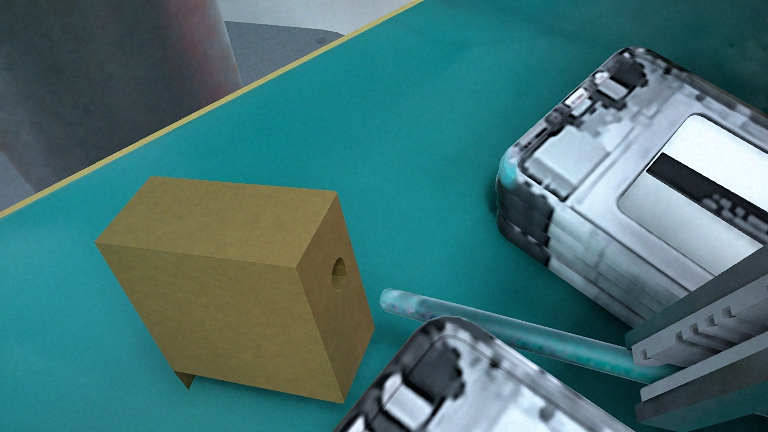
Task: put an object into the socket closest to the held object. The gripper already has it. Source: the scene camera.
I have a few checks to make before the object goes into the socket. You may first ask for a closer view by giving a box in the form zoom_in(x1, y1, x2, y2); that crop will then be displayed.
zoom_in(290, 200, 510, 420)
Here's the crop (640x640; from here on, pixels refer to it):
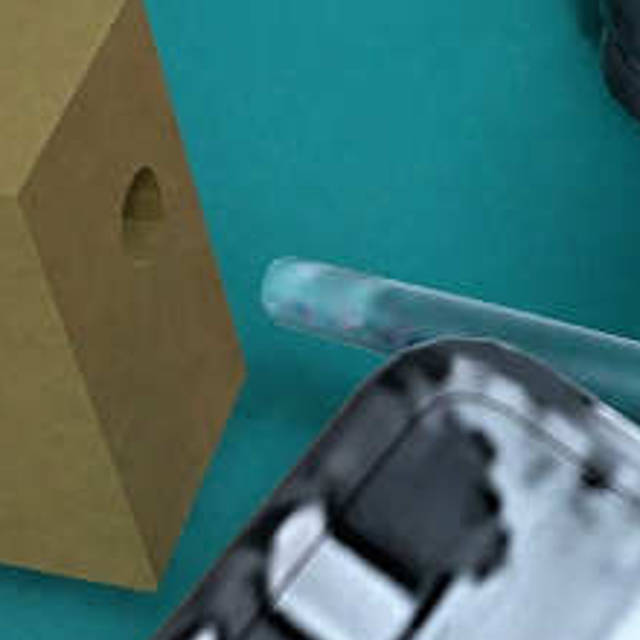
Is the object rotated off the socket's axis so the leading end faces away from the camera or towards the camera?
Towards
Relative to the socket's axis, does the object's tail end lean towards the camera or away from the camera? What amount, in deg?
2.9 degrees away
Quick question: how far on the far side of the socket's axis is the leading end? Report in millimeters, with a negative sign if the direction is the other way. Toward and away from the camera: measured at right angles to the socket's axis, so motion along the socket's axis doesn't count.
8.7
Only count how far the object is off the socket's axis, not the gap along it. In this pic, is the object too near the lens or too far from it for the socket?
Too far
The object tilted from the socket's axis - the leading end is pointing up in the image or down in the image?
Up
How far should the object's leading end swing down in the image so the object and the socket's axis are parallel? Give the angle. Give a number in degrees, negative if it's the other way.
6.8
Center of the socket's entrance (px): (144, 216)
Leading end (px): (270, 287)
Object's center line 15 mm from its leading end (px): (444, 333)
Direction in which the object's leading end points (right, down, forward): [-0.93, -0.21, 0.31]
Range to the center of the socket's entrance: 16.3 cm
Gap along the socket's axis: 8.3 mm
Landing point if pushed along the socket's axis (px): (177, 274)
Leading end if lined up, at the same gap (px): (240, 229)
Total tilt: 7.4 degrees
